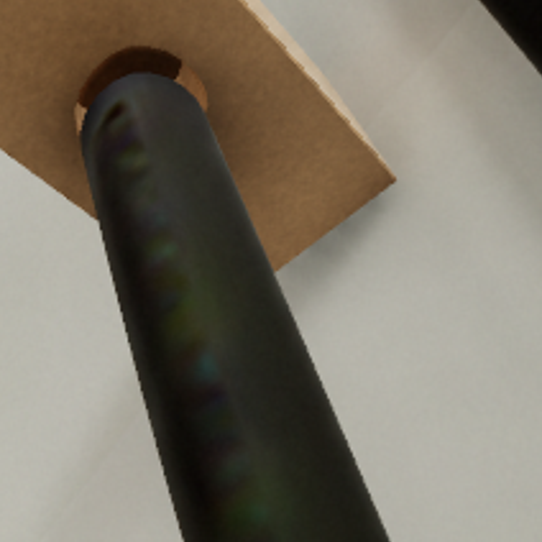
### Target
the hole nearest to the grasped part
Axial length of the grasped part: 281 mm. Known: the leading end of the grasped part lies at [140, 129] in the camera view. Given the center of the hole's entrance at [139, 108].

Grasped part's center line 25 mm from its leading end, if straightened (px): [185, 245]
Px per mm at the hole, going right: 7.3
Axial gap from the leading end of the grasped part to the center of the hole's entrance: 1 mm
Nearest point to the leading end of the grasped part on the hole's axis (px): [140, 112]
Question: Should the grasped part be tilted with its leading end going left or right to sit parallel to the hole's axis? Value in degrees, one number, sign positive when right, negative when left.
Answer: -1.5
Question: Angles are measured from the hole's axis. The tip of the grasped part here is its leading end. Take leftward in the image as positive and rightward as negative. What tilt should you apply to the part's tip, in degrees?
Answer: 1.5°
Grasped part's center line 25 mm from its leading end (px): [180, 247]
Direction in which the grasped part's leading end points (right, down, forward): [-0.30, -0.72, 0.63]
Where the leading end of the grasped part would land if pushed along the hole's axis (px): [139, 125]
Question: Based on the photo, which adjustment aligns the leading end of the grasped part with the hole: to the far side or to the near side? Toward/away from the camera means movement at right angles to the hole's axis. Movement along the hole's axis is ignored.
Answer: Near side
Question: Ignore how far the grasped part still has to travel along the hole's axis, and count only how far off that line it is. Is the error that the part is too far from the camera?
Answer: Yes
